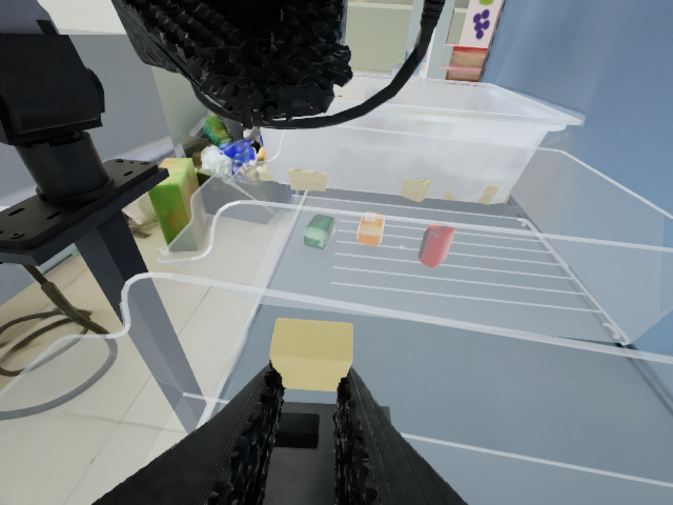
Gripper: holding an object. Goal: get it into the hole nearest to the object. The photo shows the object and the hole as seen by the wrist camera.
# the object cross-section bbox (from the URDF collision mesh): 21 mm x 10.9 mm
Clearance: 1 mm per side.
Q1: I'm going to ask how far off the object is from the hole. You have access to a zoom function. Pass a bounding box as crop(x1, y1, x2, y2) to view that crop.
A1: crop(220, 250, 460, 490)
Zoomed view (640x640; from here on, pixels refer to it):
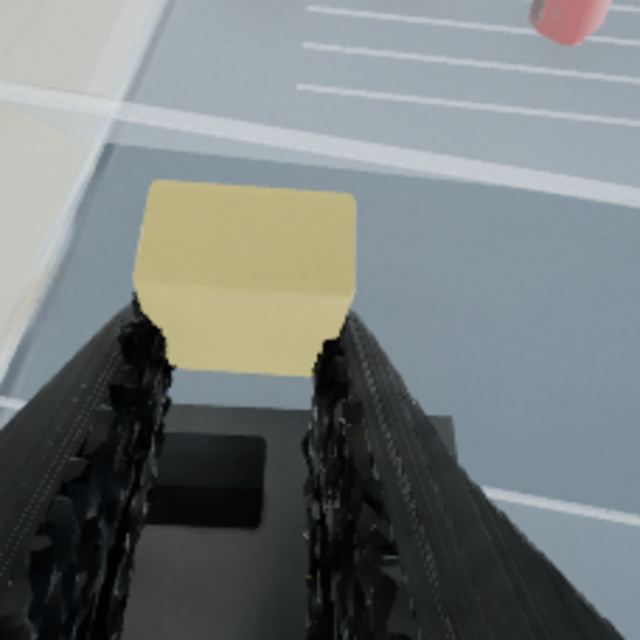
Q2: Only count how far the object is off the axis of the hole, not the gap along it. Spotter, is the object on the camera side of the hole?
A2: No
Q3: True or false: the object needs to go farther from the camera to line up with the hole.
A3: False
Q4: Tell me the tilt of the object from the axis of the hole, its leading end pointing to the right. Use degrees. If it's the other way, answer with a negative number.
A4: 0.9
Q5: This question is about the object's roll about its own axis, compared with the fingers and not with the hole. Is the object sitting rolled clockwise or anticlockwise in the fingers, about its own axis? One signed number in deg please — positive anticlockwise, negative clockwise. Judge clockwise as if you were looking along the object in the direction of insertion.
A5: 0.3
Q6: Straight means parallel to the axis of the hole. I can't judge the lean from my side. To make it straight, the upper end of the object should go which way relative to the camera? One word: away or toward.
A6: away
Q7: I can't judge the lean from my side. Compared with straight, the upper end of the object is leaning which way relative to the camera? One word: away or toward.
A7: toward
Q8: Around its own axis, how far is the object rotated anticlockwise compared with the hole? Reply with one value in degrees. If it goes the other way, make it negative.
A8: -0.3
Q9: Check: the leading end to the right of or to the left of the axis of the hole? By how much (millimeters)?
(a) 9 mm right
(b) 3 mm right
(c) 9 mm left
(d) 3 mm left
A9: a
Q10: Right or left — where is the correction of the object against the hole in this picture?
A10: Left
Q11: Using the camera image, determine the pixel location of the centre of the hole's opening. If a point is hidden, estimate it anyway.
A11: (187, 477)
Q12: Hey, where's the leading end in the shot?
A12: (245, 328)
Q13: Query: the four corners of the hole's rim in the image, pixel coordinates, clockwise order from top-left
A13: (120, 429), (267, 436), (261, 529), (100, 522)
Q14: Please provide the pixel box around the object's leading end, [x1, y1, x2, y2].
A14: [157, 280, 328, 379]
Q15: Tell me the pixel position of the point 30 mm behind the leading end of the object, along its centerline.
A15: (247, 242)
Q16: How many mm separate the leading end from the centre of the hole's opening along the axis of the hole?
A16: 34 mm
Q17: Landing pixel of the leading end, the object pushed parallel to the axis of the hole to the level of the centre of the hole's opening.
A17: (245, 448)
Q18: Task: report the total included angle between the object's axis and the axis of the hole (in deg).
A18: 15.5°
